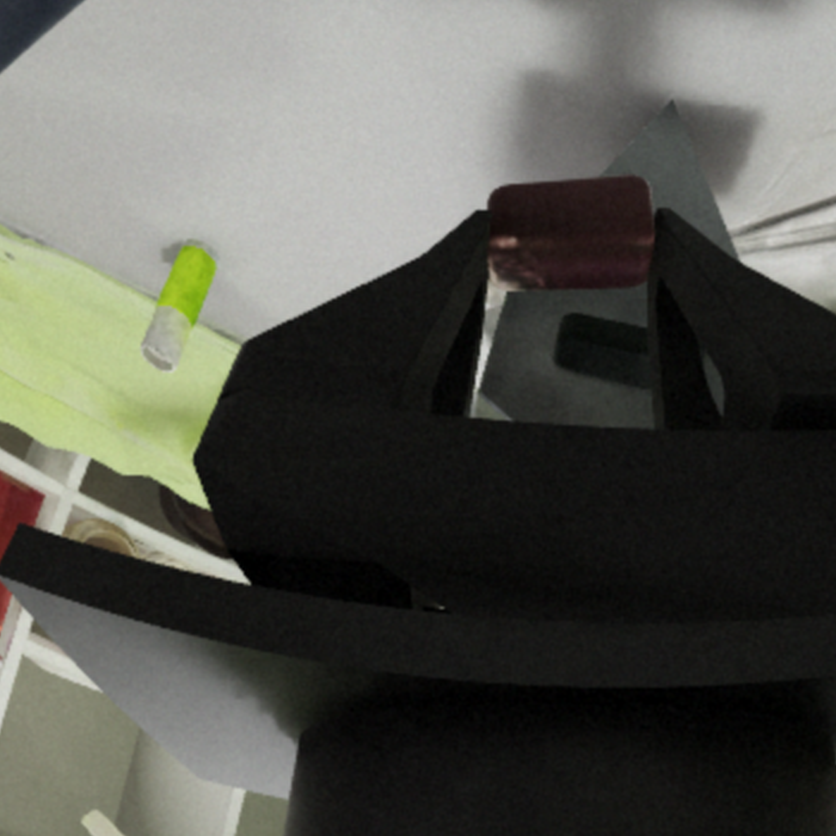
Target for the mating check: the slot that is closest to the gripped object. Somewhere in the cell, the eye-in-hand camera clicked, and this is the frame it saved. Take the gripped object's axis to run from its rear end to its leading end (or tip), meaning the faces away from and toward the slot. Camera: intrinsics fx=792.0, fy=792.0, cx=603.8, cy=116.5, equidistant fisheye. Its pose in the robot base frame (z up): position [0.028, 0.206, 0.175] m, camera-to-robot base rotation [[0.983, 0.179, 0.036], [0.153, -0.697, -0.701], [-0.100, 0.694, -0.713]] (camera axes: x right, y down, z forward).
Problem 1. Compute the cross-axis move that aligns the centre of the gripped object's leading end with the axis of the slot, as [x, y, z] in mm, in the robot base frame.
[17.6, 0.0, 6.9]

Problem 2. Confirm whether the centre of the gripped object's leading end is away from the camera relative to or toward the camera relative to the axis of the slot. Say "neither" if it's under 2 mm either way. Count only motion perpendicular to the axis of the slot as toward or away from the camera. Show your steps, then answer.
Leading end at [568, 262], slot at [630, 354]
Gap along the axis ≈ 22.4 mm
Pushed straight in, it lands at [557, 316]
Its miss has a component of 16.3 px away from the camera
Scale that way ≈ 3.75 px/mm
Offset = 16.3 / 3.75 = 4.3 mm
Answer: Away

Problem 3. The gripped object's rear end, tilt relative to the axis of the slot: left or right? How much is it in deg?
Left, 8°

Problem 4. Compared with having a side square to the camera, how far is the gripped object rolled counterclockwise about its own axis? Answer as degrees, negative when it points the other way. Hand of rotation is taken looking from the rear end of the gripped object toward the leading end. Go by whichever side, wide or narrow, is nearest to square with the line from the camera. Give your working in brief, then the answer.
Across its leading end, its midline runs from [494, 266] to [643, 258]
Square to the camera, that would run from [494, 273] to [642, 251]
So it's rolled about 6° clockwise
Answer: -6

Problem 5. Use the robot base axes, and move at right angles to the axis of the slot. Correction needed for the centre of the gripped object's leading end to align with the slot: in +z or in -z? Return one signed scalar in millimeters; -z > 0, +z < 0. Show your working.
Move right ≈ 18.4 mm, along [0.99, 0.00, 0.14]
Move away from the camera ≈ -4.3 mm, along [0.14, 0.00, -0.99]
z: 18.4 × 0.14 + -4.3 × -0.99 = 6.8 mm
Answer: -6.8

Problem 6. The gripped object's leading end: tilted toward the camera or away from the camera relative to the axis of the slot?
Away

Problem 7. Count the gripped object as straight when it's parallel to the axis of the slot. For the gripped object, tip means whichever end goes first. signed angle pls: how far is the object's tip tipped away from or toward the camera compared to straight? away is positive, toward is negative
+10°

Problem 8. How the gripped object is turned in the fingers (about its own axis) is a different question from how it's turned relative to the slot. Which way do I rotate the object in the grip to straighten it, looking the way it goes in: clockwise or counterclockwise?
clockwise

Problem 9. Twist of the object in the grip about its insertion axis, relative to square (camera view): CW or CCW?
CCW

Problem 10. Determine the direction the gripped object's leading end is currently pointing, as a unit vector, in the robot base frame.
[0.16, -0.97, -0.15]

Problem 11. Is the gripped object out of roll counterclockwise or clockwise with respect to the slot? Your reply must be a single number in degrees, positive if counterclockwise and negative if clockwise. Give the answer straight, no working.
13

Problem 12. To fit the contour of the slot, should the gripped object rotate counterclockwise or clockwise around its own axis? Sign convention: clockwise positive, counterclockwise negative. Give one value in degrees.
13

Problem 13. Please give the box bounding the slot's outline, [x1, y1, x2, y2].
[549, 308, 706, 401]

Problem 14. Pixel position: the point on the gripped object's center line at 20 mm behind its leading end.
[561, 214]

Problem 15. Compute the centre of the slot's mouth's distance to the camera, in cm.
18.2 cm

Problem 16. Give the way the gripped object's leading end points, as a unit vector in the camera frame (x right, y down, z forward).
[0.03, 0.60, 0.80]

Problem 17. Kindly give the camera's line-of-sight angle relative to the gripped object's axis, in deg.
27°

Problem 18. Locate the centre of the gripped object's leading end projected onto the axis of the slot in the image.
[649, 304]

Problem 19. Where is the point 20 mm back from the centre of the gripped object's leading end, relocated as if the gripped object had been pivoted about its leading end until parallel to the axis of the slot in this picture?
[581, 203]
